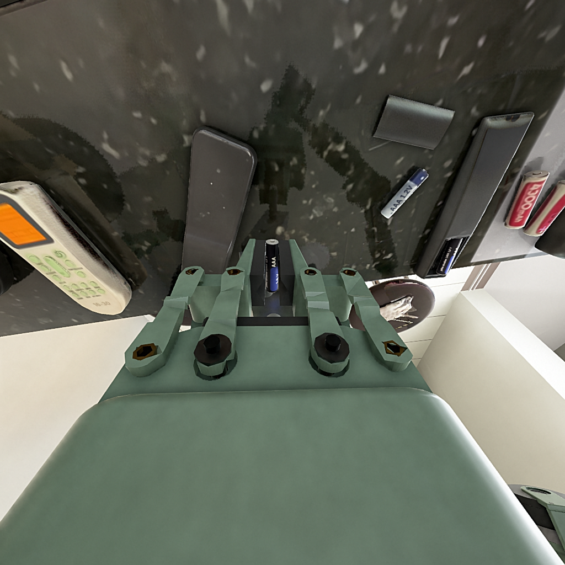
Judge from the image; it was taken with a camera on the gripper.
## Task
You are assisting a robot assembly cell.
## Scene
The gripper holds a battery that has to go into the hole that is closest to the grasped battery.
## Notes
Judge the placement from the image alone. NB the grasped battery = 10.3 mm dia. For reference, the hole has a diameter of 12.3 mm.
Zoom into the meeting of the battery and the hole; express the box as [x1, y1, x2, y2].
[210, 240, 310, 340]
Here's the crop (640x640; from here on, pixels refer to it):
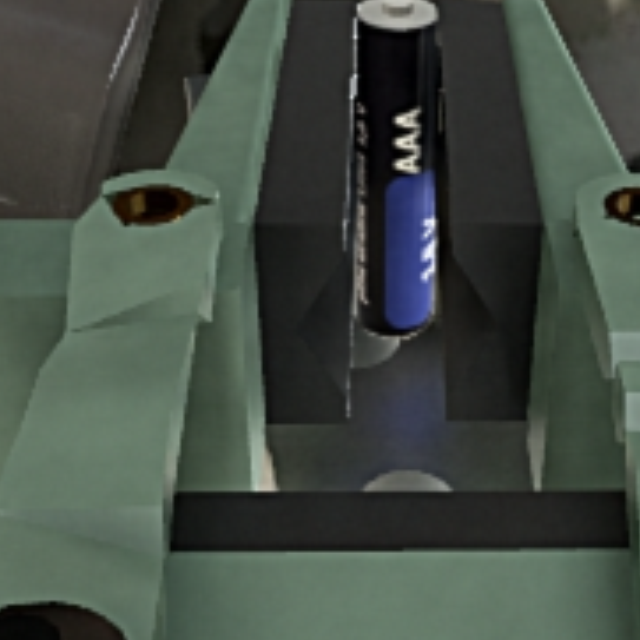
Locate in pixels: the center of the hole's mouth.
(353, 335)
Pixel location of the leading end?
(393, 319)
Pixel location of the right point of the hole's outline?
(400, 336)
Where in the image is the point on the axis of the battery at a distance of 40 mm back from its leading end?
(397, 37)
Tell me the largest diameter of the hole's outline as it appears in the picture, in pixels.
93 px
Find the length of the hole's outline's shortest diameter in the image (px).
65 px
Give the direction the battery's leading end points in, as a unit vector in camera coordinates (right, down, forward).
[-0.04, 0.83, 0.56]
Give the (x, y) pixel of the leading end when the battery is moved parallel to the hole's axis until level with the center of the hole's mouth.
(393, 335)
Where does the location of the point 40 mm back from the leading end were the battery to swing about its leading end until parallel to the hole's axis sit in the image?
(404, 60)
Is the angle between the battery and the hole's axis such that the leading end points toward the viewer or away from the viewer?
Toward
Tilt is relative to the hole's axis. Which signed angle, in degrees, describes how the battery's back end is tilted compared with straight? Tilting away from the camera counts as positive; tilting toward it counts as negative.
+7.9°
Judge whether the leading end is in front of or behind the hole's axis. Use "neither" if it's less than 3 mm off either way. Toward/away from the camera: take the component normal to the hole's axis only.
neither
